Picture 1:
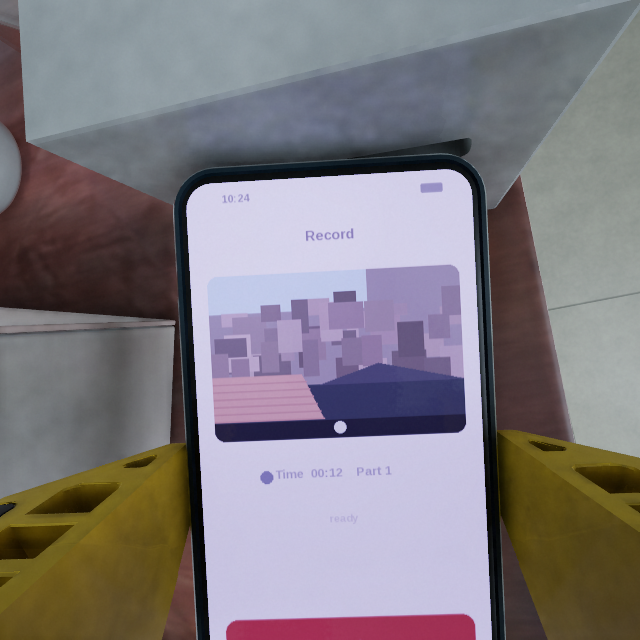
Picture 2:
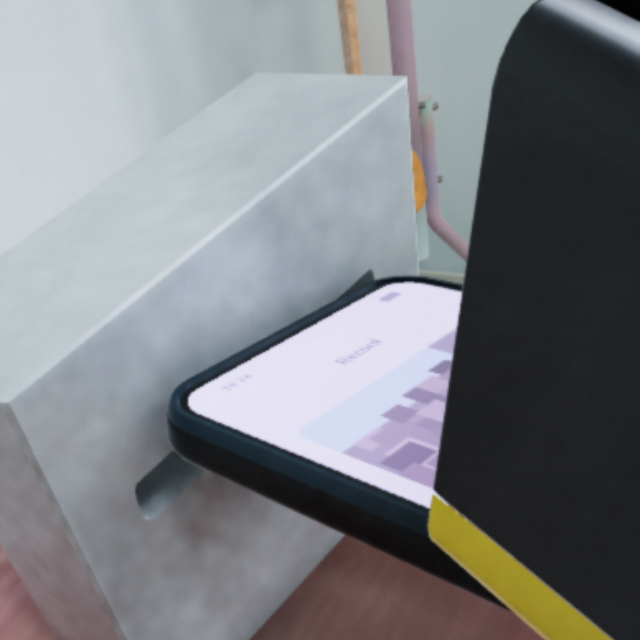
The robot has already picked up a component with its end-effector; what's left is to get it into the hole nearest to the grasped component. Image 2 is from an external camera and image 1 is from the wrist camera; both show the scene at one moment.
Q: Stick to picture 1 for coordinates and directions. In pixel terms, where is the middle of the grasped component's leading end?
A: (326, 164)

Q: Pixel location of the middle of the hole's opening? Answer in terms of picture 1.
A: (319, 172)

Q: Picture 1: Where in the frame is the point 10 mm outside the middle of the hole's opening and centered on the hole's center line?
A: (321, 208)

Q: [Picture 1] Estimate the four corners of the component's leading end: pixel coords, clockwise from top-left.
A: (190, 164), (464, 148), (450, 164), (204, 178)

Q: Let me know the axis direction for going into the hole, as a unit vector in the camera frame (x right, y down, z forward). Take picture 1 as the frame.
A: [-0.05, -1.00, -0.01]

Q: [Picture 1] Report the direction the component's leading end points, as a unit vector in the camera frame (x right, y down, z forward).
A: [-0.05, -1.00, -0.01]

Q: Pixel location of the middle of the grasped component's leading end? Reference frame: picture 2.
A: (279, 347)

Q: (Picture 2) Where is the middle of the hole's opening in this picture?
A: (267, 388)

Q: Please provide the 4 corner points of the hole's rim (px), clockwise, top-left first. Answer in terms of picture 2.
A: (131, 488), (373, 265), (377, 306), (147, 525)

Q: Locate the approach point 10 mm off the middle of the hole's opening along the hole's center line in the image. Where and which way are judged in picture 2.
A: (306, 401)

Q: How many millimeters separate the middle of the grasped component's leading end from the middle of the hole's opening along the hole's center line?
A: 2 mm

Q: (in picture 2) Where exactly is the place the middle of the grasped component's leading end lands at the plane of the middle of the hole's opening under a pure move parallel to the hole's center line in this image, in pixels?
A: (272, 344)

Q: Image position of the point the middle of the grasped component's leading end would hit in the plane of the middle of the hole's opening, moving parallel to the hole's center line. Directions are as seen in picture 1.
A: (326, 156)

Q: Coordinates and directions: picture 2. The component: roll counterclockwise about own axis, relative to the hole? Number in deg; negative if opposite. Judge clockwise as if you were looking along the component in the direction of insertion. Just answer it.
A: -14

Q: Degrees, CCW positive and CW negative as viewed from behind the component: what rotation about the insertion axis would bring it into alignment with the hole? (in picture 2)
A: 14°

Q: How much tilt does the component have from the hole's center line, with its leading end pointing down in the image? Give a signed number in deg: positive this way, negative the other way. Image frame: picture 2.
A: 0

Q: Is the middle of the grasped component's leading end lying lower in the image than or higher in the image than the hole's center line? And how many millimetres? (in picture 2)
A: higher, 9 mm

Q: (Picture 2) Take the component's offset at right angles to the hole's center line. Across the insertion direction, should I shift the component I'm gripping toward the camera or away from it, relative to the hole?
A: I should shift it away from the camera.

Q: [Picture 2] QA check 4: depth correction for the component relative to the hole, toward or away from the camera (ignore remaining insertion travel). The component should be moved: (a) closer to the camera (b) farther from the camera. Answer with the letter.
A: b
